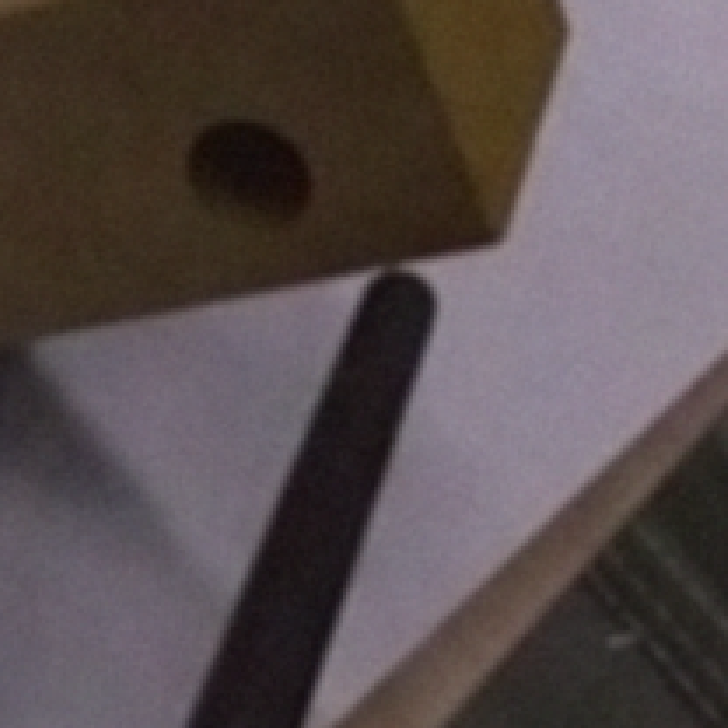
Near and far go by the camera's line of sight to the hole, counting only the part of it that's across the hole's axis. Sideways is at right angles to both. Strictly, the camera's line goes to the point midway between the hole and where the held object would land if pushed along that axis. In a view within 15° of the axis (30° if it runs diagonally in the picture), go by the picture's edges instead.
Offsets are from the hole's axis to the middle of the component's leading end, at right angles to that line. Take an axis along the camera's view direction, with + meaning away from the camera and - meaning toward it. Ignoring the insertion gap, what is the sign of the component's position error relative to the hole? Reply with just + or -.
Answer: +
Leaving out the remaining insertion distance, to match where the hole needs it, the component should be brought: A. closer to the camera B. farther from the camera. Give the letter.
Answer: A
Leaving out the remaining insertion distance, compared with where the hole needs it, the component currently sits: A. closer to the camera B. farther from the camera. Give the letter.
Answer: B
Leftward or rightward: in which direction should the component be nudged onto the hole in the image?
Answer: Leftward
